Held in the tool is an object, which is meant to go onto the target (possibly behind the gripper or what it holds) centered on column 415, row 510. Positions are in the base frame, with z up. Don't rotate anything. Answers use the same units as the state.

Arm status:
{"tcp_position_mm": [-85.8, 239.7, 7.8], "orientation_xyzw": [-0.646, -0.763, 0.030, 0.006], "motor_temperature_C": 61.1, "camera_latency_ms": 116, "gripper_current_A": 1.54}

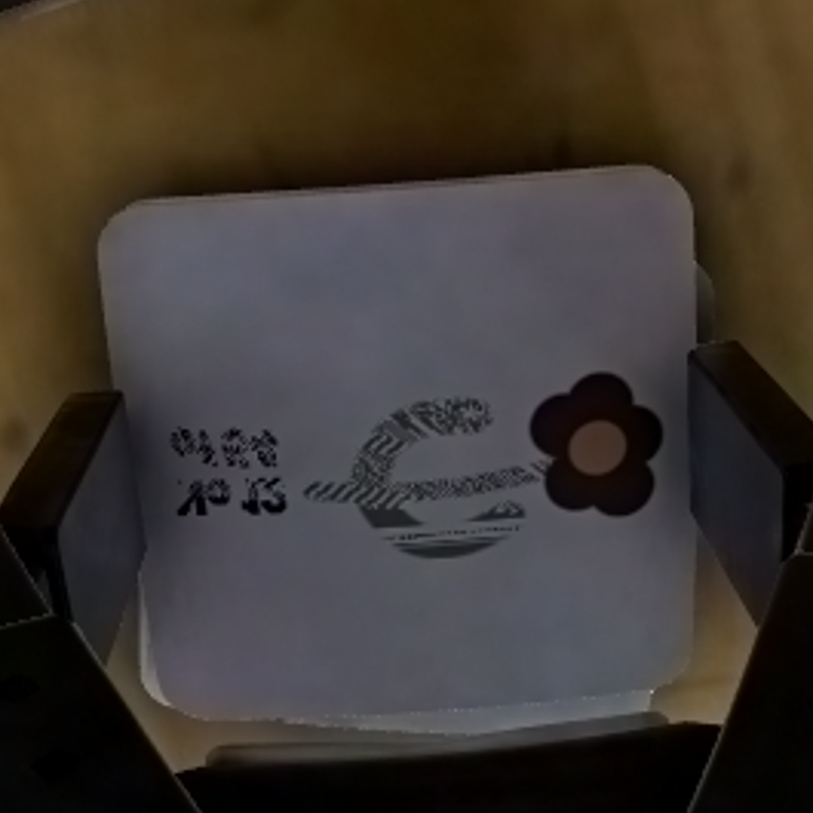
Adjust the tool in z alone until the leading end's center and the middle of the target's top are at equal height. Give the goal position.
[-85.8, 239.7, 5.4]
